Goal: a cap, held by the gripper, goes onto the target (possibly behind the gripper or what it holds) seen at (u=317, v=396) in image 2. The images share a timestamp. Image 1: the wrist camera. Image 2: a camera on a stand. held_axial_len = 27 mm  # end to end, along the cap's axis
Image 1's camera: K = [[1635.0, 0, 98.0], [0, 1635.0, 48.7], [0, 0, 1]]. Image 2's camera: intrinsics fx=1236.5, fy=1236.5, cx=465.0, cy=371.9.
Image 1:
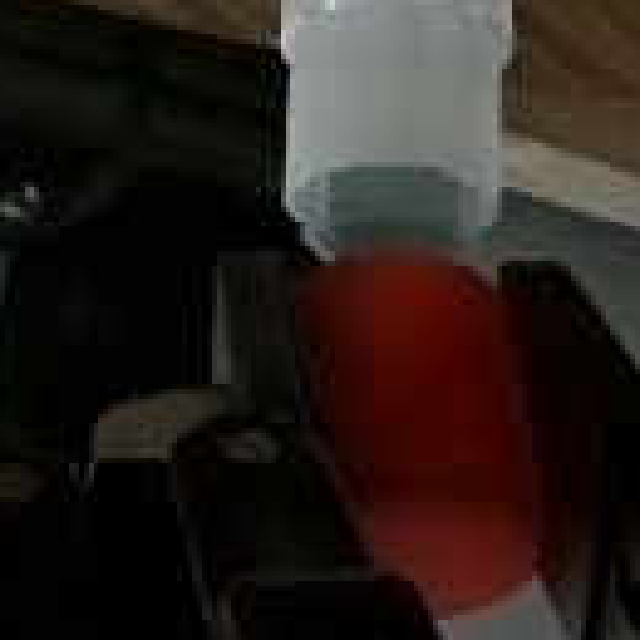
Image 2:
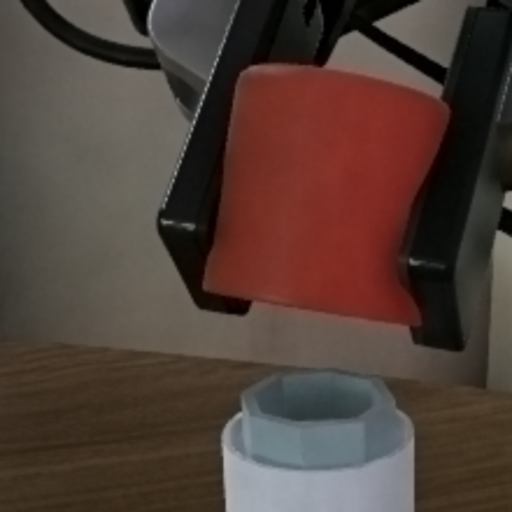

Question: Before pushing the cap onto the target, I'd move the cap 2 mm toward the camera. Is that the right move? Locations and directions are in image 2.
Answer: Not yet. Tilt the cap's back end 11° left and 18° toward the camera, pivoting on its leading end. Then make that move, and guide it straight on.
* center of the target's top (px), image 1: (389,245)
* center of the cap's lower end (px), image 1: (380,331)
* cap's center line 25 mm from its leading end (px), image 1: (411,547)
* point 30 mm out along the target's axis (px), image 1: (381,527)
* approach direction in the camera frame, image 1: [0.11, -0.89, 0.45]
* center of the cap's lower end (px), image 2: (313,308)
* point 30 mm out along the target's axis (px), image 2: (310,150)
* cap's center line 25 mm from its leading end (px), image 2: (346,101)
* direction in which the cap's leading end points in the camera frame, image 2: [-0.17, 0.98, 0.05]
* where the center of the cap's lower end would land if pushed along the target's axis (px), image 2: (315,388)
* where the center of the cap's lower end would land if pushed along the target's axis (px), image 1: (383,237)

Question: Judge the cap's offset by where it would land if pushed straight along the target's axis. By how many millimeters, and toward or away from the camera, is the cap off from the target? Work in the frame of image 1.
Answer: 2 mm toward the camera.

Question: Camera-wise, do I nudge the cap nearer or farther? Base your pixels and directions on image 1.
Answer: farther

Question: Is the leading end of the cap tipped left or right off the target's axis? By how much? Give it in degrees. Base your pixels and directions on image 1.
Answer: left, 8°

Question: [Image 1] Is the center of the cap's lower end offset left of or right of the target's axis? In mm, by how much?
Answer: left, 1 mm
